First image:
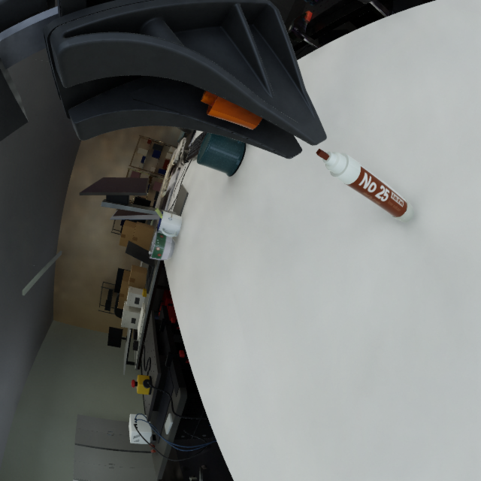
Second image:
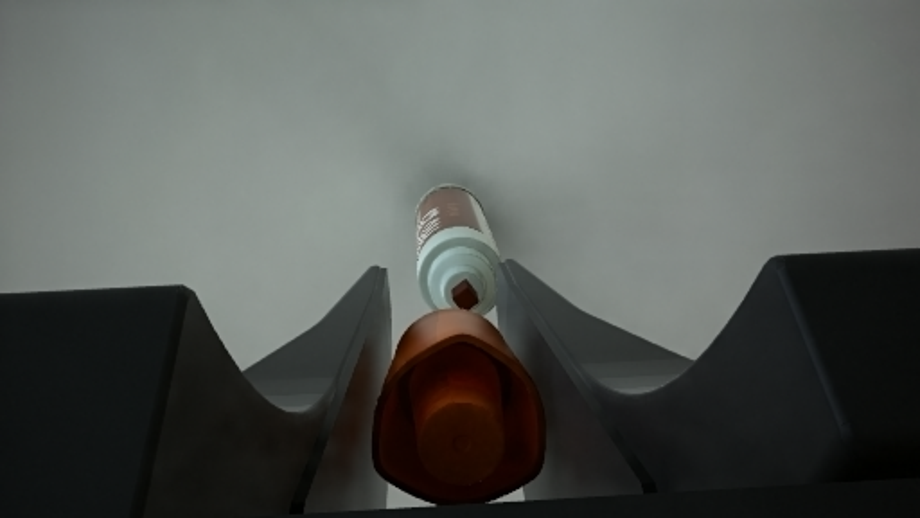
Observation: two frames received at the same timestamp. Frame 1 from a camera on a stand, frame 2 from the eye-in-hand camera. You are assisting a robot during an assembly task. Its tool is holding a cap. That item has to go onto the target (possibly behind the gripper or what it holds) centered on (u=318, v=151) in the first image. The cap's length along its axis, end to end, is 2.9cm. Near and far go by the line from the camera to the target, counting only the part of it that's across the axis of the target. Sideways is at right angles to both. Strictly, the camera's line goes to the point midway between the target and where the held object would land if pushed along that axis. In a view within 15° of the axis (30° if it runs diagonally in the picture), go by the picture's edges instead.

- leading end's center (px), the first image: (258, 116)
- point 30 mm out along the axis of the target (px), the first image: (276, 128)
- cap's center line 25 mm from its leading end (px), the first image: (211, 95)
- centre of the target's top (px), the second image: (465, 300)
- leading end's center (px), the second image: (451, 364)
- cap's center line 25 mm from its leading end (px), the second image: (459, 431)
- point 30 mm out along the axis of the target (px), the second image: (475, 346)
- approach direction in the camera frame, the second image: [-0.04, -0.18, 0.98]
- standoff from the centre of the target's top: 43.5 mm
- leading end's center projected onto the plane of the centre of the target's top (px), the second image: (444, 293)
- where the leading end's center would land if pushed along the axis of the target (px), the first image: (322, 151)

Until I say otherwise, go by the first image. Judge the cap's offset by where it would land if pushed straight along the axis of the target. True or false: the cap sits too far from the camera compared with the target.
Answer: False

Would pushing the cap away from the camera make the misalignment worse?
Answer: No

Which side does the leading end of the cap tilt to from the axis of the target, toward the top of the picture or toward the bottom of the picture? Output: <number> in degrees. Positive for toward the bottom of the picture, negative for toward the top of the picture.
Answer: 0

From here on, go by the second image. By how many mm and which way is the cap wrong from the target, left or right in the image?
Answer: 3.8 mm left

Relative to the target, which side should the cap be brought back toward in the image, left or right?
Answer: Right
